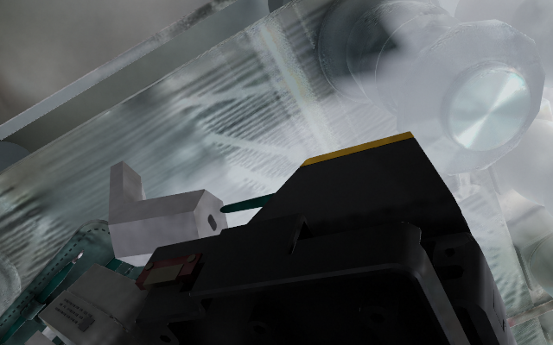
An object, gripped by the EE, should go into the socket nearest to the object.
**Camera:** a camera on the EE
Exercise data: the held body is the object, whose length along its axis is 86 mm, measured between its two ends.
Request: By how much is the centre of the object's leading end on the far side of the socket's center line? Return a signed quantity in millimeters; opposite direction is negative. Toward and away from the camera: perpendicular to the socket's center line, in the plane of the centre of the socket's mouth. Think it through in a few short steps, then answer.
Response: Leading end at (221, 210), socket at (212, 222)
Gap along the axis ≈ 1.0 mm
Pushed straight in, it lands at (219, 210)
Its miss has a component of 8.5 px further from the camera
Scale that way ≈ 1.23 px/mm
Offset = 8.5 / 1.23 = 6.9 mm
Answer: 6.9

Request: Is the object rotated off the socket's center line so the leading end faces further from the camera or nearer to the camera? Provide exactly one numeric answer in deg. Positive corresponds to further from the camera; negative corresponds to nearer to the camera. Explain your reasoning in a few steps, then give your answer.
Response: If it were straight, the object would be seen about 60° from end-on
It's seen about 52° from end-on
Its tail end leans 60 - 52 = 8° nearer to the camera, so its leading end points further from the camera
Answer: 8

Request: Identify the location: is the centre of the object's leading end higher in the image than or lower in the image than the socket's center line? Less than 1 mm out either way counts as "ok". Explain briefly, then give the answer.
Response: Leading end at (221, 210), socket at (212, 222)
Gap along the axis ≈ 1.0 mm
Pushed straight in, it lands at (219, 210)
Its miss has a component of 10.8 px toward the top of the picture
Scale that way ≈ 2.42 px/mm
Offset = 10.8 / 2.42 = 4.5 mm
Answer: higher

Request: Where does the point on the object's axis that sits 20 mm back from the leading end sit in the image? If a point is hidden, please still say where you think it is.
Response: (259, 201)

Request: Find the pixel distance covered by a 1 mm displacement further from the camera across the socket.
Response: 1.3

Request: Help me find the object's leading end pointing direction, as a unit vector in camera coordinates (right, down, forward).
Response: [-0.82, 0.21, 0.53]

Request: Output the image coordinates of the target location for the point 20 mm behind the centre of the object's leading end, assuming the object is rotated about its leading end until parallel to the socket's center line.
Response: (263, 203)

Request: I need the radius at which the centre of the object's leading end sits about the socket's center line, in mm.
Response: 8.2 mm
